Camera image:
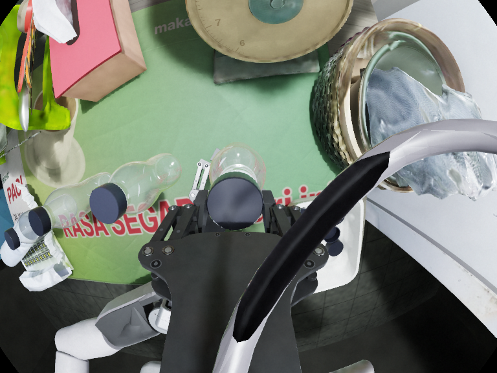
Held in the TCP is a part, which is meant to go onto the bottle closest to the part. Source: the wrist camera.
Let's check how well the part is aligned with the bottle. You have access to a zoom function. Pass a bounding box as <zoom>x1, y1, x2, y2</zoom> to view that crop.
<zoom>190, 150, 290, 250</zoom>
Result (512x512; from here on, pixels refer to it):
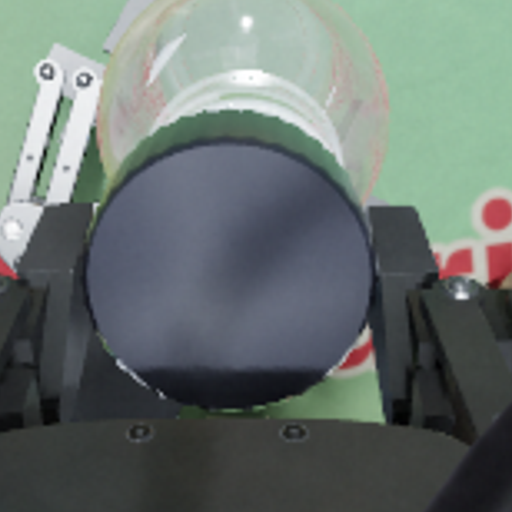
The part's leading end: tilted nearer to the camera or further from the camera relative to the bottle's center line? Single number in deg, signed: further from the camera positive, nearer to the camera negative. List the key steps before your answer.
If it were straight, the part would be seen about 18° from end-on
It's seen about 19° from end-on
Its back end leans 19 - 18 = 1° further from the camera, so its leading end points nearer to the camera
Answer: -1
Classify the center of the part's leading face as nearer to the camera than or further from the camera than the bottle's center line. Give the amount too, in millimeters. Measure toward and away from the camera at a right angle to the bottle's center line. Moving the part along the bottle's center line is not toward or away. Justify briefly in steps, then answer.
Leading end at [230, 240], bottle at [242, 200]
Gap along the axis ≈ 15.7 mm
Pushed straight on, it lands at [231, 211]
Its miss has a component of 10.6 px further from the camera
Scale that way ≈ 5.88 px/mm
Offset = 10.6 / 5.88 = 1.8 mm
Answer: 1.8 mm further
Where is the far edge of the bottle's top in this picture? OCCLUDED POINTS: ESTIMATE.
[241, 297]
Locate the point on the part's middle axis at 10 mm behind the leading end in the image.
[229, 263]
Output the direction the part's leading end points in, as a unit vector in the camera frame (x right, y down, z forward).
[-0.05, -0.27, 0.96]
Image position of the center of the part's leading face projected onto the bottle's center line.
[242, 228]
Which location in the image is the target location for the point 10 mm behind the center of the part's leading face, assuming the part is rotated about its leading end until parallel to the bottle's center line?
[230, 262]
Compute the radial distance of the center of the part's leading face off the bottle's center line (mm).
2.5
